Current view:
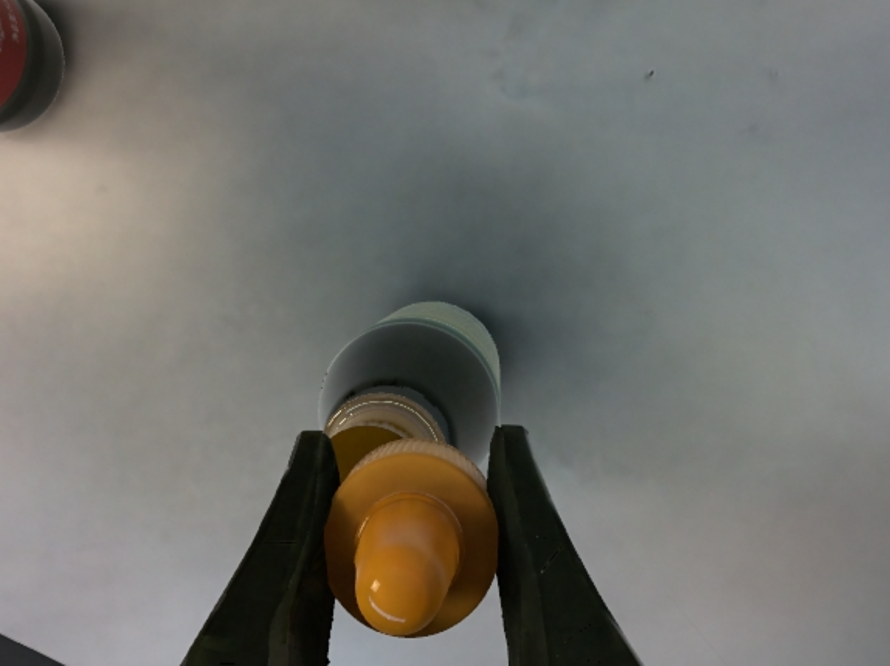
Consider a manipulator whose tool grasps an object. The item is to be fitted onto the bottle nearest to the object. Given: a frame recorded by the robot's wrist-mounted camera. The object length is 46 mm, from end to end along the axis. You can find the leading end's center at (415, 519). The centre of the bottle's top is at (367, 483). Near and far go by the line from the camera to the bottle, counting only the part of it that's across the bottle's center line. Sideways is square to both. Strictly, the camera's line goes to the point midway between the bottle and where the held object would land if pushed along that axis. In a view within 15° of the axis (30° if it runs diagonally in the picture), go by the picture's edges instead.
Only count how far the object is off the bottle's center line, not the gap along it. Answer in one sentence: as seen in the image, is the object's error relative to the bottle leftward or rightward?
Its error is rightward.
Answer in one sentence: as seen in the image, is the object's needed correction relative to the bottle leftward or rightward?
Its needed correction is leftward.
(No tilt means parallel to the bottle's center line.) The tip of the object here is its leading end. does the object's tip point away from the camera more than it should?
yes
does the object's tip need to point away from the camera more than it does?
no
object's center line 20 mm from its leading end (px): (409, 546)
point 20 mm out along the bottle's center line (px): (347, 520)
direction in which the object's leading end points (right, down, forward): [0.01, 0.10, 0.99]
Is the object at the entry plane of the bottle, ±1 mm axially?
no
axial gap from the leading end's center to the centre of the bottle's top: 14 mm
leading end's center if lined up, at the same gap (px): (354, 508)
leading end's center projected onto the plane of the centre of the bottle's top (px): (423, 493)
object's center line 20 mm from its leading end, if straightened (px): (401, 567)
